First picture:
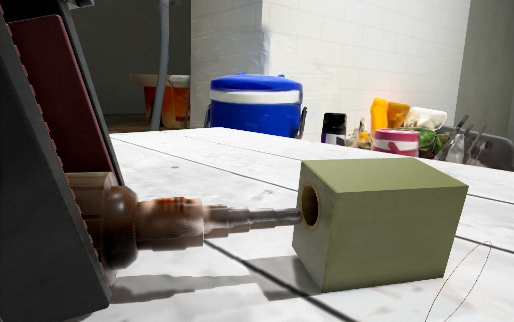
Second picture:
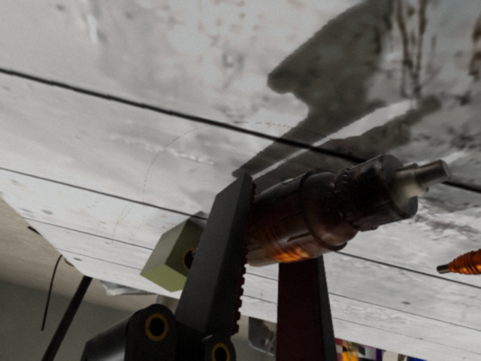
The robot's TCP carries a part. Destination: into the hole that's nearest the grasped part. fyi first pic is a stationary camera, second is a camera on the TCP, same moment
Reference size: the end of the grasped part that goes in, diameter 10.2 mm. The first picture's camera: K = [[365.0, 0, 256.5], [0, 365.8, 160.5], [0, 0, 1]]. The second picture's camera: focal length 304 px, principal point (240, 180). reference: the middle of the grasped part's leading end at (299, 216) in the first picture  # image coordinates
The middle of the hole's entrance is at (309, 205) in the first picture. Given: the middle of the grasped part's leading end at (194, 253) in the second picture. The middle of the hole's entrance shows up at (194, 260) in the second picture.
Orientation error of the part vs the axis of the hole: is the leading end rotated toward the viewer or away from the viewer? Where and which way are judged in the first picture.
toward

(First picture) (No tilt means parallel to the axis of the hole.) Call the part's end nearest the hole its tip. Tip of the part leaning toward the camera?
Yes

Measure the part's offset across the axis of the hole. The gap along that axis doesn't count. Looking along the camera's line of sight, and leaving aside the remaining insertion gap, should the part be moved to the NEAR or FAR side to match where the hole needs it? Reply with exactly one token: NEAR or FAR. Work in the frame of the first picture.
FAR

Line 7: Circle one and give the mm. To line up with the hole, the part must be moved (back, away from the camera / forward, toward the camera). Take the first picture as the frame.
Back, away from the camera, 2 mm

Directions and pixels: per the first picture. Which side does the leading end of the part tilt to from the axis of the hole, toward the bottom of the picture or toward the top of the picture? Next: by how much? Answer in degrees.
down, 1 deg

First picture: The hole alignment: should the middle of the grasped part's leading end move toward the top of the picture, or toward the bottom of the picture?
up

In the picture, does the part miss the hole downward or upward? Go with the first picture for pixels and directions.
It misses downward in the picture.
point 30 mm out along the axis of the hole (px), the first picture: (223, 210)
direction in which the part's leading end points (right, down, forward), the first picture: [0.98, -0.03, 0.21]
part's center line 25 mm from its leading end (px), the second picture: (216, 246)
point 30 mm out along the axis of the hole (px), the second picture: (217, 251)
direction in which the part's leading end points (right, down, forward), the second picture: [-0.62, 0.34, 0.71]
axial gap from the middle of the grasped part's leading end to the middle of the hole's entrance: 0.005 m
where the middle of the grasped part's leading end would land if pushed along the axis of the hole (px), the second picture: (191, 254)
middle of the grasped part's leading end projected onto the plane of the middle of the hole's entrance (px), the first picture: (312, 215)

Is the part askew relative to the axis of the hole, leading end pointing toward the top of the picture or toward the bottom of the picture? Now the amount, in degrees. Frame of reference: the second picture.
up, 2 deg

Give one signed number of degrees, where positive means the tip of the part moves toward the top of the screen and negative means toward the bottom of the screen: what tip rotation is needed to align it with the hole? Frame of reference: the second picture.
-2

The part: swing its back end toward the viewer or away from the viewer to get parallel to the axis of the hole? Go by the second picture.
toward

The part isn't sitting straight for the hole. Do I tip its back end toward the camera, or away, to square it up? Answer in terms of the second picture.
Toward
